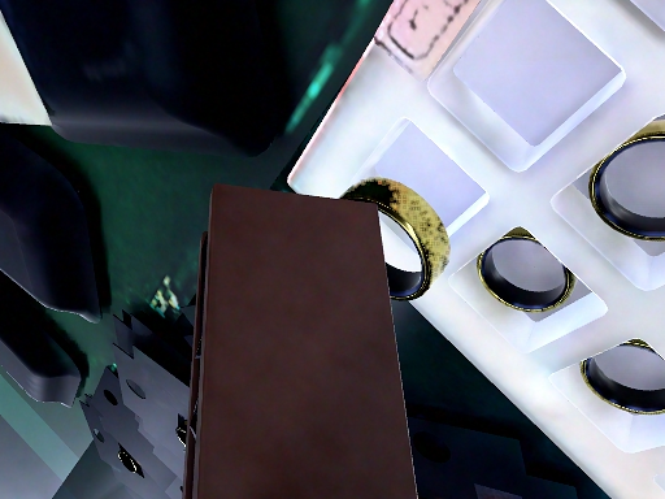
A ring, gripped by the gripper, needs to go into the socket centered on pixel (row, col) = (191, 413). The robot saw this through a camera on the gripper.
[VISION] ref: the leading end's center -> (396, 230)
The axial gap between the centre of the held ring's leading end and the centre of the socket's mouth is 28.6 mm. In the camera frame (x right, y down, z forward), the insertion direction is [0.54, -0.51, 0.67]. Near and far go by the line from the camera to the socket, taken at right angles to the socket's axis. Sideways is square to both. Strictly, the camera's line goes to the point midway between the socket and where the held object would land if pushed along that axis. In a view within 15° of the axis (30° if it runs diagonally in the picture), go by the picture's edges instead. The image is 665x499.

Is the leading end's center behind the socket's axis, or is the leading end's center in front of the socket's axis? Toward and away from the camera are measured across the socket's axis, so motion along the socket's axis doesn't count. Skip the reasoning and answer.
in front
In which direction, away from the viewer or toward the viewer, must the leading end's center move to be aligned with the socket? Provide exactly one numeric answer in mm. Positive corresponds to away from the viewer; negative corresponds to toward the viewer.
12.4
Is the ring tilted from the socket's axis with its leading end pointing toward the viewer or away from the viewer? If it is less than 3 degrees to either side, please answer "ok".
toward
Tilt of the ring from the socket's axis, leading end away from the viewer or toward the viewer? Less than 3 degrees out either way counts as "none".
toward
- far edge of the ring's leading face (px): (370, 255)
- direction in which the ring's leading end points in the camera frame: [0.61, -0.57, 0.55]
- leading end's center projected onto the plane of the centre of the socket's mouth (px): (454, 169)
